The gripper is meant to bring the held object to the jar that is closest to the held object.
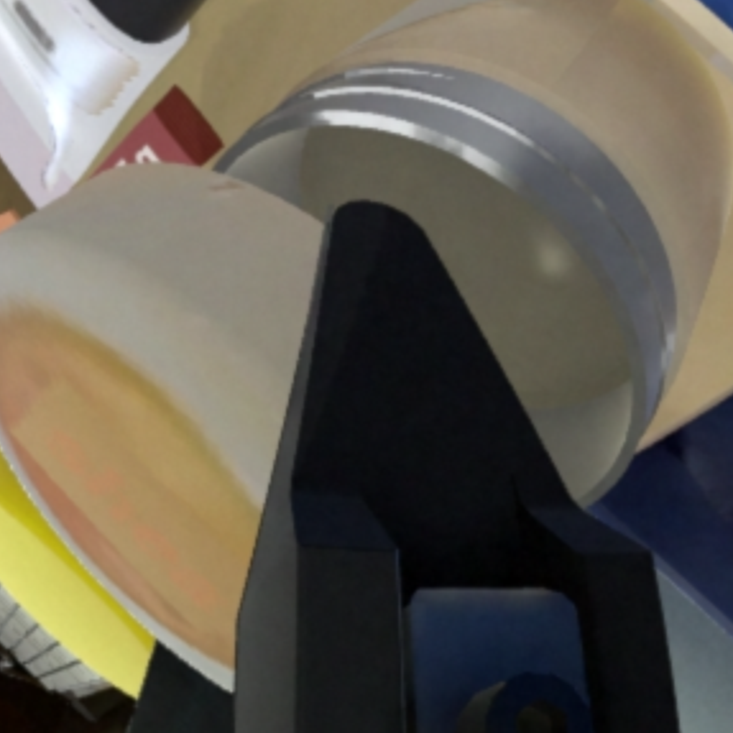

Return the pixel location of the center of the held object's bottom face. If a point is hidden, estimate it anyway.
(257, 440)
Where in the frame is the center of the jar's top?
(394, 350)
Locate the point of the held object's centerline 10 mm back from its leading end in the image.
(198, 496)
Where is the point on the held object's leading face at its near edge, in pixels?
(390, 271)
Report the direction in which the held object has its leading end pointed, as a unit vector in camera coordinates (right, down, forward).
[0.65, -0.46, 0.61]
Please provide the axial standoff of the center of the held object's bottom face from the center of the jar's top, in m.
0.0178
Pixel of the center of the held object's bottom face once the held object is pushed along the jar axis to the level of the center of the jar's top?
(341, 347)
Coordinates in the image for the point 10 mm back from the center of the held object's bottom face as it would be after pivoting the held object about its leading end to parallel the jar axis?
(201, 500)
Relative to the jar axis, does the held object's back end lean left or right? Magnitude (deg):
3° left
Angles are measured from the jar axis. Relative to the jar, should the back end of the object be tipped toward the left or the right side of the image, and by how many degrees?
Toward the right side, 3 degrees
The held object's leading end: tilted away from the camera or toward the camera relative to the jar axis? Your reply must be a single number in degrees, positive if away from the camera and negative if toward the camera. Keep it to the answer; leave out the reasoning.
1
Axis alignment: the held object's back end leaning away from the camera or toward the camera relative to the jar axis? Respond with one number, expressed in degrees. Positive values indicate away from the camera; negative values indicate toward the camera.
-1
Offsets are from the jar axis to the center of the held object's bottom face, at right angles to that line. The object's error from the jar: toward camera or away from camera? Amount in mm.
Away from camera, 6.1 mm.
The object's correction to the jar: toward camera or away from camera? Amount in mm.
Toward camera, 6.1 mm.
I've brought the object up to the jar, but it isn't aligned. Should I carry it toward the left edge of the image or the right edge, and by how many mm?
The right edge, 5.1 mm
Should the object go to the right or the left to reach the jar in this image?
The right
